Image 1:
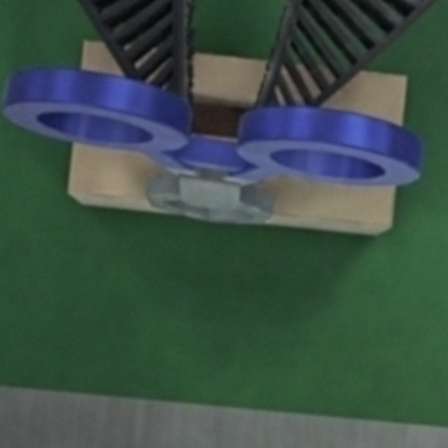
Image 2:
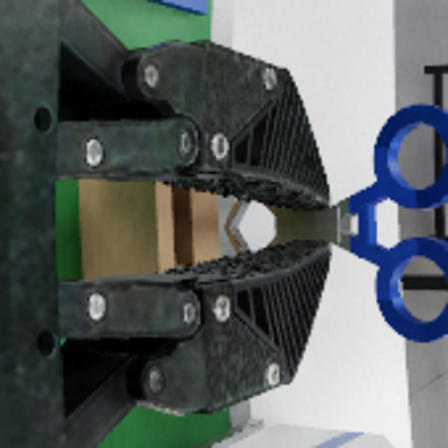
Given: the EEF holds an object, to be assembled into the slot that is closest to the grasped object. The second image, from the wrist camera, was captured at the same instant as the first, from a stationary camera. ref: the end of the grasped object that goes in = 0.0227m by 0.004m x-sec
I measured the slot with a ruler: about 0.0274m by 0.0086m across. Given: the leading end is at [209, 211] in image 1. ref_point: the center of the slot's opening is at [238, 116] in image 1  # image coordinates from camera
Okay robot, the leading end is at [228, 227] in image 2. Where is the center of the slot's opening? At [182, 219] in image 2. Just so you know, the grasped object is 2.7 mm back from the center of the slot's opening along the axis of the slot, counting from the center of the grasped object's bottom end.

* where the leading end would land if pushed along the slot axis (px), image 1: [209, 212]
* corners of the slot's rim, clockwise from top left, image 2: [171, 171], [190, 171], [194, 265], [175, 268]
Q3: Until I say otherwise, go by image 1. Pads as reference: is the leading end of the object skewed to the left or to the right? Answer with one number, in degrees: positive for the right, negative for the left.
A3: -1
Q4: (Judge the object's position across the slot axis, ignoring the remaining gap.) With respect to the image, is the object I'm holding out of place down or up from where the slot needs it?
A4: down
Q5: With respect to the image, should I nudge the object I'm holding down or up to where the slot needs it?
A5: up
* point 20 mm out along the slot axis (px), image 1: [239, 102]
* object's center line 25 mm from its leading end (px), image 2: [290, 225]
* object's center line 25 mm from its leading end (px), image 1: [211, 186]
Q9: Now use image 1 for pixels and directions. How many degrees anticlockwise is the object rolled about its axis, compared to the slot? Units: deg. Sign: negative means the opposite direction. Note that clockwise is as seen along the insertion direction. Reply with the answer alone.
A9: -3
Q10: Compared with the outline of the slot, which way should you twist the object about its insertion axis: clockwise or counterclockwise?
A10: Twist it counterclockwise.
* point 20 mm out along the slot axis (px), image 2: [236, 217]
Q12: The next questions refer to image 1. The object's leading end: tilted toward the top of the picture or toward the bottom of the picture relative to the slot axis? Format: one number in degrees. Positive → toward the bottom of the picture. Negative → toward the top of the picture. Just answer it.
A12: 6
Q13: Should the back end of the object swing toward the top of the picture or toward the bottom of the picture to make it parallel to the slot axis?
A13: down
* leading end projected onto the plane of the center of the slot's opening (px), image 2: [221, 227]
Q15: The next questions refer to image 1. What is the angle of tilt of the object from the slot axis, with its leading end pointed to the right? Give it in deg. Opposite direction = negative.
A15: -1
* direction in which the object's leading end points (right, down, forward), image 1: [-0.08, 0.15, 0.99]
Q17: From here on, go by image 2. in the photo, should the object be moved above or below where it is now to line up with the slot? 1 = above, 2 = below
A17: 1
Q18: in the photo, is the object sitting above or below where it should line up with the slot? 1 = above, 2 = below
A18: 2
